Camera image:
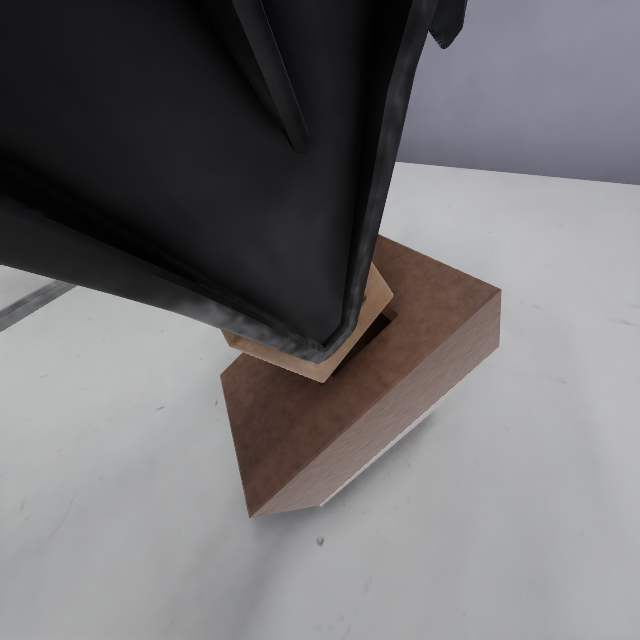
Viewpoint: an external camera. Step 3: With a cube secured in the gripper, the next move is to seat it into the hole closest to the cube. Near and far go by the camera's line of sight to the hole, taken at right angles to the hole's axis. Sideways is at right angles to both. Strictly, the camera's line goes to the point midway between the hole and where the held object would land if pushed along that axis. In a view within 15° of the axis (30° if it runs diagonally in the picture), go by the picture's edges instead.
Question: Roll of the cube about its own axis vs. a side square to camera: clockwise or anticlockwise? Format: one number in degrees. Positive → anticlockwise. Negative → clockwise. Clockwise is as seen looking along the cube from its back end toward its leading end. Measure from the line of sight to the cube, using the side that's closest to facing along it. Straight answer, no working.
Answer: 0

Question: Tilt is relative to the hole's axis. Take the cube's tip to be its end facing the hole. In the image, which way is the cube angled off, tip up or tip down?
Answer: Tip up

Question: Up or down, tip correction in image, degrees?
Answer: Down 3°
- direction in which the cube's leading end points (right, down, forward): [0.55, 0.41, 0.73]
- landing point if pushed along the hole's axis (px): (339, 327)
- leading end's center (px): (326, 314)
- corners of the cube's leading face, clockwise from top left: (328, 261), (395, 295), (324, 384), (275, 328)

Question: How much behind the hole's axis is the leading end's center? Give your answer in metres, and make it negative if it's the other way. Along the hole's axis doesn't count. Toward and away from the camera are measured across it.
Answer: -0.0038

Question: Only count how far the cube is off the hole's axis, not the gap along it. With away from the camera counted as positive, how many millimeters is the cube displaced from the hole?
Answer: -3.8 mm

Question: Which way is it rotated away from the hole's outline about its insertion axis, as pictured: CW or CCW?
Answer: CCW

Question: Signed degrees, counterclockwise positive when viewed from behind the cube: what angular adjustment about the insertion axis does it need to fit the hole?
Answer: -7
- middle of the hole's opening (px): (333, 322)
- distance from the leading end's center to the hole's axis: 0.0038 m
